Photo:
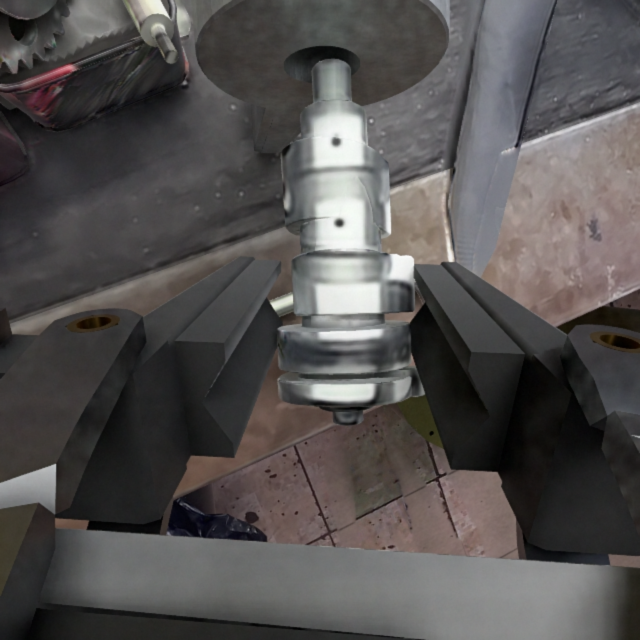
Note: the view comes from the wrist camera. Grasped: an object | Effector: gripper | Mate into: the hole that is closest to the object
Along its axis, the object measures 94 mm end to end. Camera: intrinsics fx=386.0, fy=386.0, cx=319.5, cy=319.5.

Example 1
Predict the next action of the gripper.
Swing the object's tail end 4° farther from the camera, pivoting on its leading end. Move the object 2.3 mm left. Then guide it straight in.
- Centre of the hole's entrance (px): [322, 66]
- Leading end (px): [331, 69]
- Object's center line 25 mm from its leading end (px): [334, 168]
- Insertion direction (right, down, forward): [-0.05, -0.99, -0.15]
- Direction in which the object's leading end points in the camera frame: [-0.04, -1.00, -0.07]
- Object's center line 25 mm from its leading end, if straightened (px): [335, 170]
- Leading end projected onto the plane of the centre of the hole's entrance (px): [331, 67]
